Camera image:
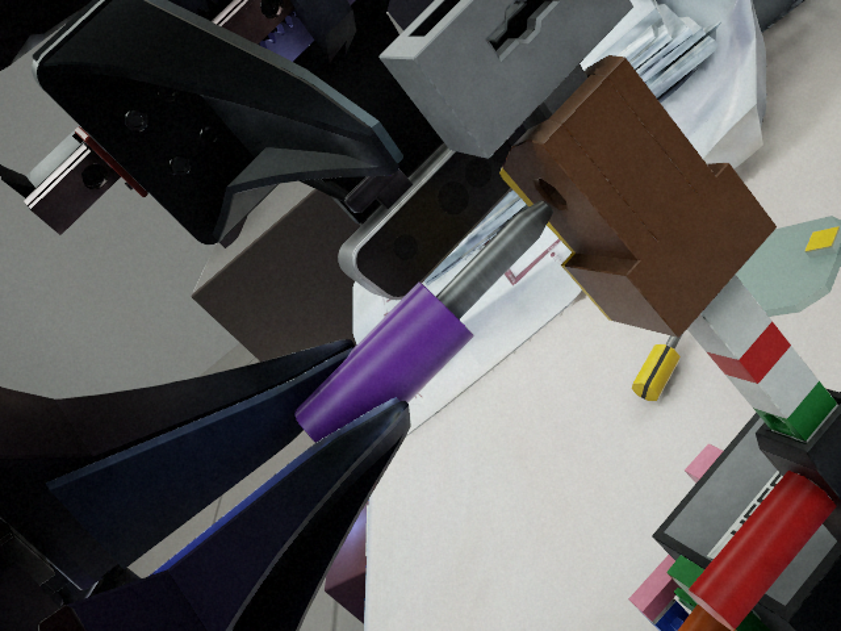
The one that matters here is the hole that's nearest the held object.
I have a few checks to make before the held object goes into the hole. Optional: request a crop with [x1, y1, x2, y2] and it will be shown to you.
[410, 150, 600, 340]
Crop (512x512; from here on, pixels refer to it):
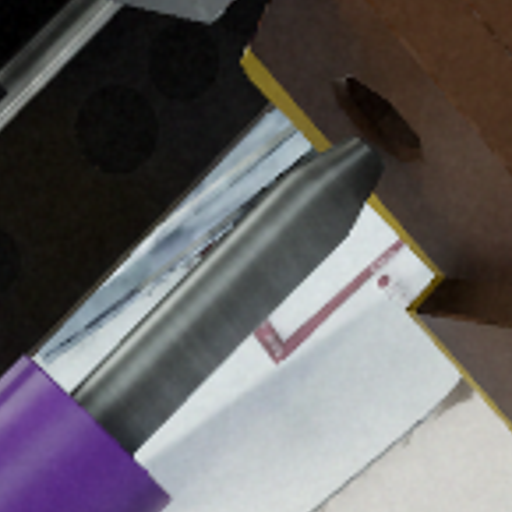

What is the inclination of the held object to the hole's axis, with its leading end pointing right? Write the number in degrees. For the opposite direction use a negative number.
+1.4
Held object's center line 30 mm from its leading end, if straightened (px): [110, 428]
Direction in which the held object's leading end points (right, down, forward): [0.70, -0.71, -0.01]
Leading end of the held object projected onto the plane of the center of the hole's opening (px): [379, 139]
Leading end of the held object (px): [370, 149]
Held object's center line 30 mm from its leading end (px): [99, 425]

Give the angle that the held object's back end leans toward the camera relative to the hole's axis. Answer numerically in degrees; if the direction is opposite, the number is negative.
-8.3

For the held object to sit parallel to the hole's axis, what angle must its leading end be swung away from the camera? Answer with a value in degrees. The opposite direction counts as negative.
+8.3
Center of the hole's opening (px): [378, 119]

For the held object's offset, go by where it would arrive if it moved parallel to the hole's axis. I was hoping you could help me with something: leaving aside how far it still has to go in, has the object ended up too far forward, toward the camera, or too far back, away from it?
back
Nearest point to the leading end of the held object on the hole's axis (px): [368, 129]
